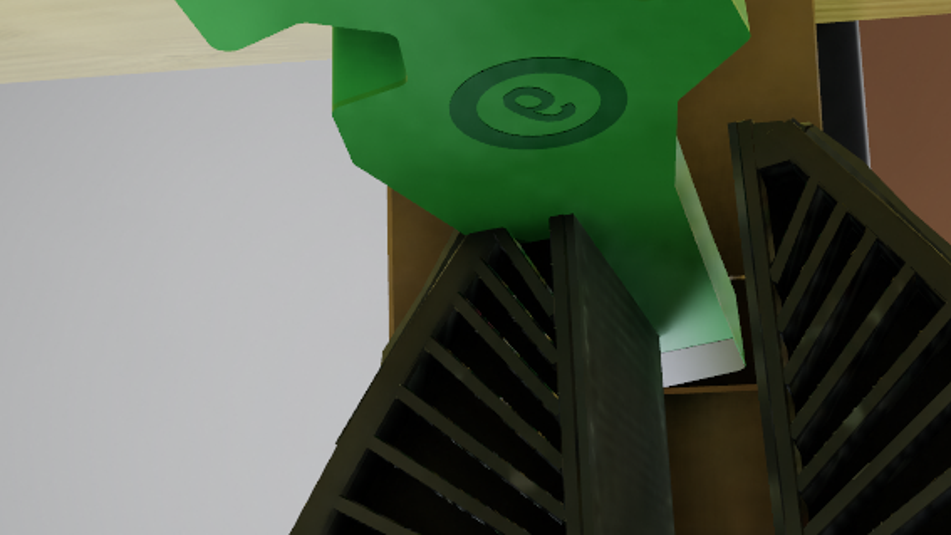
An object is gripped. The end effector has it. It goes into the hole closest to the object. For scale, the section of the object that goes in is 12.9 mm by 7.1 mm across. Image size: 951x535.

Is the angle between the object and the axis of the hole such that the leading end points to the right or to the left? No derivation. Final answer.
Right
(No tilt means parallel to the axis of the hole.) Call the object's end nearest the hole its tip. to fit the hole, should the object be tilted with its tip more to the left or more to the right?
left
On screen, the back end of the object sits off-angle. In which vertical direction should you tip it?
Down
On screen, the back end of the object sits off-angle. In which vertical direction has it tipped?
Up
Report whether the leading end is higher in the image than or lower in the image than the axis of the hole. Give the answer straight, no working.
Lower
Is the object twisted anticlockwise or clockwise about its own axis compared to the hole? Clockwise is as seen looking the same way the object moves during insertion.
Anticlockwise
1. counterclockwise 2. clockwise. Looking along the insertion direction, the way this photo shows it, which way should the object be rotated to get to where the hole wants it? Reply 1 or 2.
2
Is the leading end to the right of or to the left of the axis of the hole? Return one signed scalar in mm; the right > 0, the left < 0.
-1.8
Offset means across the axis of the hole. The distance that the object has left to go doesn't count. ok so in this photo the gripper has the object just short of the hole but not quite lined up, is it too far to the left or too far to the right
too far to the left
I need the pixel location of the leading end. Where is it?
[673, 351]
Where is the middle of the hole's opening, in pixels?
[692, 335]
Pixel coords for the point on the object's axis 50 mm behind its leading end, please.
[534, 88]
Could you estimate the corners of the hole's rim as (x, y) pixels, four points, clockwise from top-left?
[603, 282], [775, 274], [782, 389], [608, 396]
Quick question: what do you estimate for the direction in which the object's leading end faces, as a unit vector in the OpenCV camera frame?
[0.20, 0.51, 0.84]
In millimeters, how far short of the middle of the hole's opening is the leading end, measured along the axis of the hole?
Can't tell exactly from nearly end-on: roughly 0 to 14 mm. A side view would settle it.
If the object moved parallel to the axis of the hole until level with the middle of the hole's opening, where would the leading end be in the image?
[673, 350]
